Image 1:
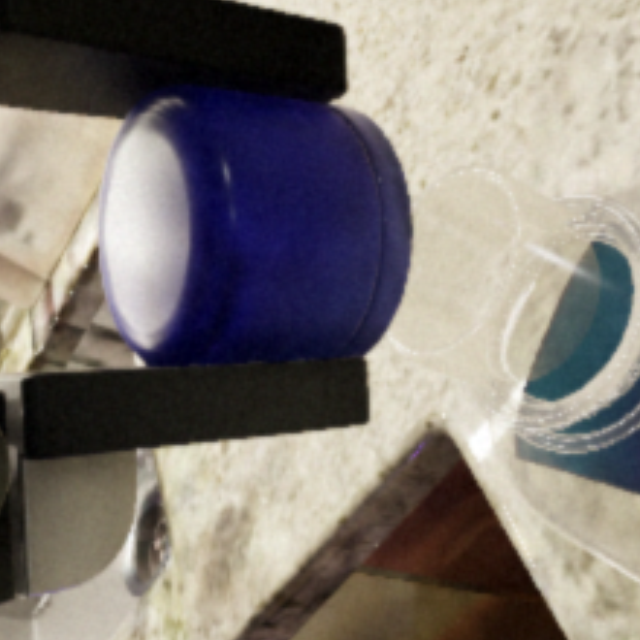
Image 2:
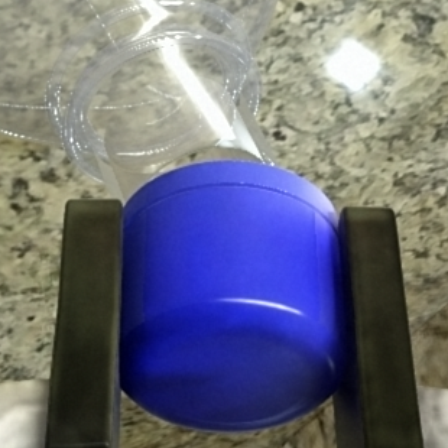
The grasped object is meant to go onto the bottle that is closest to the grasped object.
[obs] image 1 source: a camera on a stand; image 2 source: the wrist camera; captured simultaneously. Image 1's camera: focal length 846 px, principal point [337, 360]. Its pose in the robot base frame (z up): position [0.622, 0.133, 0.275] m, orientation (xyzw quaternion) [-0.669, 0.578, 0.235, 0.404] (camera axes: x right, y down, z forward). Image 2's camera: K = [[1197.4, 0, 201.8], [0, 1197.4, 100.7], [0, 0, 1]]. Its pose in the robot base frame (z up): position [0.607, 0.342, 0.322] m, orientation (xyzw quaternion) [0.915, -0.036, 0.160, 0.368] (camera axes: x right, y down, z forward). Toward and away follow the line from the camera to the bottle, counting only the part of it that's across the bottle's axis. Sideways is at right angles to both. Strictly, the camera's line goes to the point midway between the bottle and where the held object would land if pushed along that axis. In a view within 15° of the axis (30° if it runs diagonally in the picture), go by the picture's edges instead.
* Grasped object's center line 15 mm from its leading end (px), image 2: [228, 325]
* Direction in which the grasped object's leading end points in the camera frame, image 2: [0.01, -0.71, 0.71]

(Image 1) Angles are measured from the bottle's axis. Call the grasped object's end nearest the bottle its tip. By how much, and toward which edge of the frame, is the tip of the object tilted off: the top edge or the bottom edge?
17° toward the top edge

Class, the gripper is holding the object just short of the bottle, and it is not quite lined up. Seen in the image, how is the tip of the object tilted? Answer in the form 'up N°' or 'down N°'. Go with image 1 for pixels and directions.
up 17°
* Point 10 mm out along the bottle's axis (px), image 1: [382, 233]

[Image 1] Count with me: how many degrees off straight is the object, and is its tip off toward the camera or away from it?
8 degrees, away from the camera.

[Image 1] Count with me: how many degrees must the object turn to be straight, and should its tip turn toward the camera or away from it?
8 degrees, toward the camera.
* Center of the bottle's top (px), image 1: [444, 262]

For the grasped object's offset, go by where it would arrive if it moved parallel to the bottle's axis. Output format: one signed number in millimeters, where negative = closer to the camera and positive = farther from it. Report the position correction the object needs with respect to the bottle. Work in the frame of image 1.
-6.2

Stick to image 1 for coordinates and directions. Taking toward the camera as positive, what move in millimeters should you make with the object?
6.2 mm
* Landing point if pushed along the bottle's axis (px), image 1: [405, 274]
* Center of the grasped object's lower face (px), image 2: [227, 233]
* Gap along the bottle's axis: 1.27 cm
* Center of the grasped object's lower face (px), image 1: [326, 239]
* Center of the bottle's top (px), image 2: [202, 200]
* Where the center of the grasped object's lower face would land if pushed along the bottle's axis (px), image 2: [198, 169]
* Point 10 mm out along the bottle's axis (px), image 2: [224, 250]

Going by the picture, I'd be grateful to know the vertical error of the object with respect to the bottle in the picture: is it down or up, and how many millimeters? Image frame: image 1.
Down, 3.3 mm

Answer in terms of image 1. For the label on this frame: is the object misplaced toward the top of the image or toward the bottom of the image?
Bottom
